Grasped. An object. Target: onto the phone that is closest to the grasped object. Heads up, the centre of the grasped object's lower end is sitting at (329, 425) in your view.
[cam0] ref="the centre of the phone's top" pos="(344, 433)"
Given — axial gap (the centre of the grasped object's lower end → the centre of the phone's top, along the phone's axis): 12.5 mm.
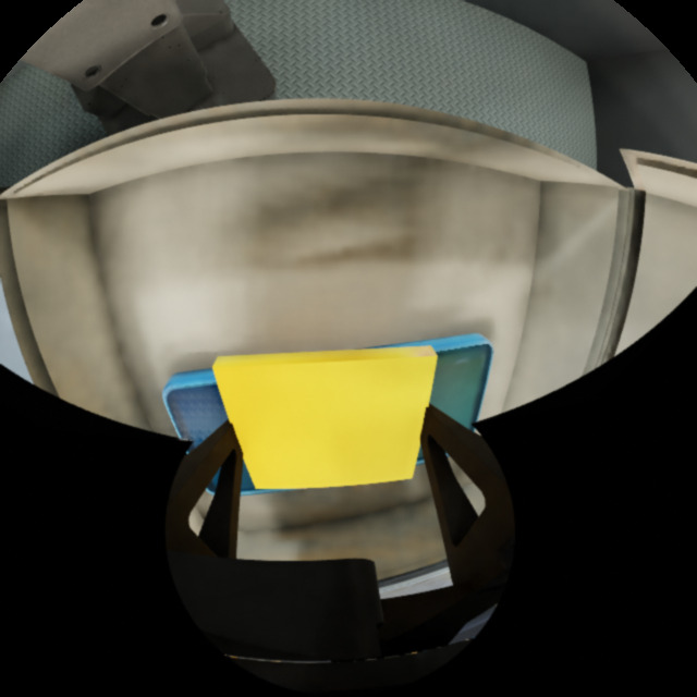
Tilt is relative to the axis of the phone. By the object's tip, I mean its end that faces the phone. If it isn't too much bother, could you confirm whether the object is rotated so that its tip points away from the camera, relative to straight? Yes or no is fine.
No
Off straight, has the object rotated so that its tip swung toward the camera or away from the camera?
Toward the camera
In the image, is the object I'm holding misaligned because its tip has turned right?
Yes
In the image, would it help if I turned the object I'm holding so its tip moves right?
No
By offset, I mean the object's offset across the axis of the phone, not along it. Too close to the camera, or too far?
Too close.
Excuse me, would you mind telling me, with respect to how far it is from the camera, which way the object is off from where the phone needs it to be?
Too near the camera
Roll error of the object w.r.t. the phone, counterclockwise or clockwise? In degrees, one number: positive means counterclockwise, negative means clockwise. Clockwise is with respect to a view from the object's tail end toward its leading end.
-1
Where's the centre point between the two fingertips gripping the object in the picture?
(328, 421)
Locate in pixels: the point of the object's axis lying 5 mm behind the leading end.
(329, 433)
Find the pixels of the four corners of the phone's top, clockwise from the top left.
(155, 386), (498, 339), (470, 451), (210, 499)
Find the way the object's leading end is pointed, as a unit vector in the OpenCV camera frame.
[-0.09, -0.50, 0.86]
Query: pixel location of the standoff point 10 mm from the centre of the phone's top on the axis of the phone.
(348, 446)
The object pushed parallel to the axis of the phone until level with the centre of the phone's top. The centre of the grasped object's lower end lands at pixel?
(324, 408)
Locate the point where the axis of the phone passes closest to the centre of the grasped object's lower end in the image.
(349, 450)
